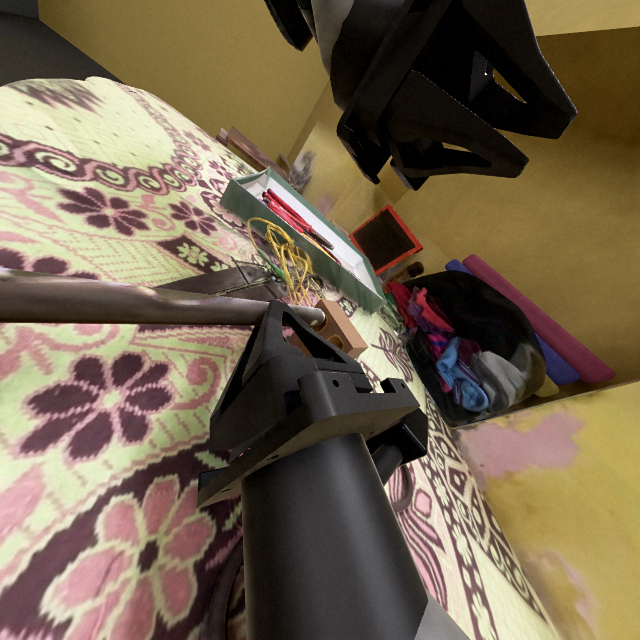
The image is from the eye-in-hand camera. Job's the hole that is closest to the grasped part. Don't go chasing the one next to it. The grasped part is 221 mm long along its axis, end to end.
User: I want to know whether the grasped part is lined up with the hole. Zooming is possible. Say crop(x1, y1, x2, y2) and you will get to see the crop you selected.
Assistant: crop(270, 250, 370, 350)
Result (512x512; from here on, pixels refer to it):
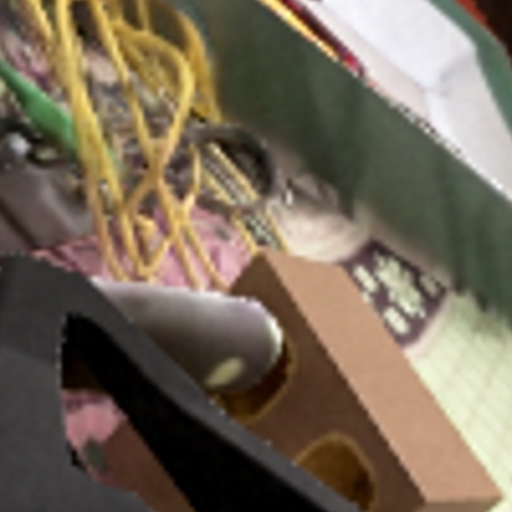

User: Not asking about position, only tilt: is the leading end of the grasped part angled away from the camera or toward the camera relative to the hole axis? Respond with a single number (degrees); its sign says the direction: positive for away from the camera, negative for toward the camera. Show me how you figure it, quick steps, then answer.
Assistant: Leading end at [247, 347]
10 mm back along its center line: [215, 345]
If it were straight, that would be at [212, 342]
The difference has a component of 3.4 px toward the camera
At about 3.6 px/mm, that's 3.4 / 3.6 = 0.9 mm
Its rear end leans asin(0.9 / 10) = 5° that way, so its leading end points away from the camera
So: 5

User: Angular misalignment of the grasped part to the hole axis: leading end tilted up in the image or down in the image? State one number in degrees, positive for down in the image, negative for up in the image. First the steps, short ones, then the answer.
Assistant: Leading end at [247, 347]
10 mm back along its center line: [215, 345]
If it were straight, that would be at [212, 342]
The difference has a component of 2.5 px down in the image
At about 5.16 px/mm, that's 2.5 / 5.16 = 0.5 mm
Its rear end leans asin(0.5 / 10) = 3° that way, so its leading end points up in the image
So: -3

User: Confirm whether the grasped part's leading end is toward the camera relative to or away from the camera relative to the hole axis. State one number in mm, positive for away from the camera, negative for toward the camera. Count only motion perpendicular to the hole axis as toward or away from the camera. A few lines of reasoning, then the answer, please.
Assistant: Leading end at [247, 347], hole at [250, 368]
Gap along the axis ≈ 2.1 mm
Pushed straight in, it lands at [254, 348]
Its miss has a component of 1.0 px toward the camera
Scale that way ≈ 3.57 px/mm
Offset = 1.0 / 3.57 = 0.3 mm
So: -0.3

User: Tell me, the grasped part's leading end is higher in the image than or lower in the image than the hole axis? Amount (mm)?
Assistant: higher, 4.1 mm
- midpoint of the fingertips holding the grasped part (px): [11, 314]
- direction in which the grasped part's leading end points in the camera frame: [0.61, 0.03, 0.79]
